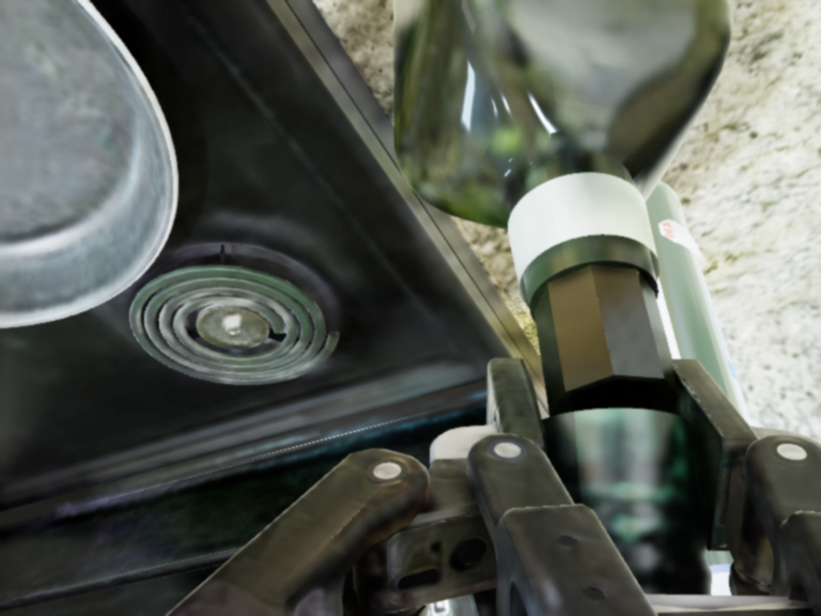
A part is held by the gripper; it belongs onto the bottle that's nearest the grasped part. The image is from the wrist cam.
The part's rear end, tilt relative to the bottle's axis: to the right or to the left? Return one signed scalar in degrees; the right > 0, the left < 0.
-6
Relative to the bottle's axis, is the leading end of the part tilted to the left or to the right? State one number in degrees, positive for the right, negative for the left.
6
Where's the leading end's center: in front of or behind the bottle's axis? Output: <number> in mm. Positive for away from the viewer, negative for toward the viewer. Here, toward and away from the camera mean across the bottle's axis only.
-2
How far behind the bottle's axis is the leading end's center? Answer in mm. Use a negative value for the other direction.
-2
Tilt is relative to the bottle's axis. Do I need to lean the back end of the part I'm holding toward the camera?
Yes.
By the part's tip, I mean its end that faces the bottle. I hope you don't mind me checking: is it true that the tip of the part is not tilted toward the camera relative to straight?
No
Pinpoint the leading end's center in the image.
[606, 431]
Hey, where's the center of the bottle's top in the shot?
[615, 409]
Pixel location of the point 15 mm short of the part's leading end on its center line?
[613, 512]
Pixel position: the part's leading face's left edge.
[524, 436]
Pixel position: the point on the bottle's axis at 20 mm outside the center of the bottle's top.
[635, 506]
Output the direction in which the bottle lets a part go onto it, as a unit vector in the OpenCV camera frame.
[-0.02, -0.79, 0.61]
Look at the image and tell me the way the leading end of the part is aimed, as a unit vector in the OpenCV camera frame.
[0.02, -0.91, 0.41]
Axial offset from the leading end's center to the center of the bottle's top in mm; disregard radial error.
6 mm
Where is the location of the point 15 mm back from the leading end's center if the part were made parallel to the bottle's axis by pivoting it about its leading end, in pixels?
[620, 507]
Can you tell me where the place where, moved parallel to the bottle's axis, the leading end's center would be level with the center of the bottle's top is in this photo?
[601, 405]
